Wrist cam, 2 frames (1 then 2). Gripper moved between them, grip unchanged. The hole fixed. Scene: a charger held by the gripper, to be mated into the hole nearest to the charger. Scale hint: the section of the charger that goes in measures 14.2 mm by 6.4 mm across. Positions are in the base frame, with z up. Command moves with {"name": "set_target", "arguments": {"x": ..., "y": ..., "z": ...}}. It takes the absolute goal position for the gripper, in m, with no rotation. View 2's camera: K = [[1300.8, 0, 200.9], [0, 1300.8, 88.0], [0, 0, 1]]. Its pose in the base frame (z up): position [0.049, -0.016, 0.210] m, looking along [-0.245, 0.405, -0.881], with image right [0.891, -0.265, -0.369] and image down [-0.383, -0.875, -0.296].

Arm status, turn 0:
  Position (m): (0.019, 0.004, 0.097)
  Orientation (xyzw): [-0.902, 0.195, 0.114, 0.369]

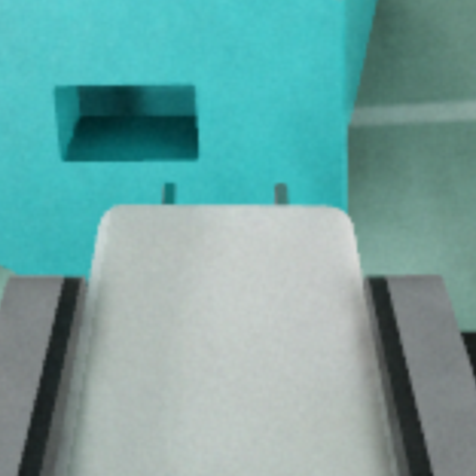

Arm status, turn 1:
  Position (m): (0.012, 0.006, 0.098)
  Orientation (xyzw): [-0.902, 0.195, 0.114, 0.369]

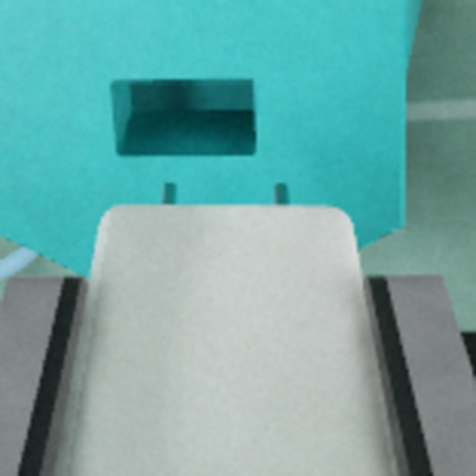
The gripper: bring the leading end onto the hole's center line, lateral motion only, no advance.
{"name": "set_target", "arguments": {"x": 0.006, "y": 0.008, "z": 0.100}}
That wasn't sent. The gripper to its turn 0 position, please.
{"name": "set_target", "arguments": {"x": 0.019, "y": 0.004, "z": 0.097}}
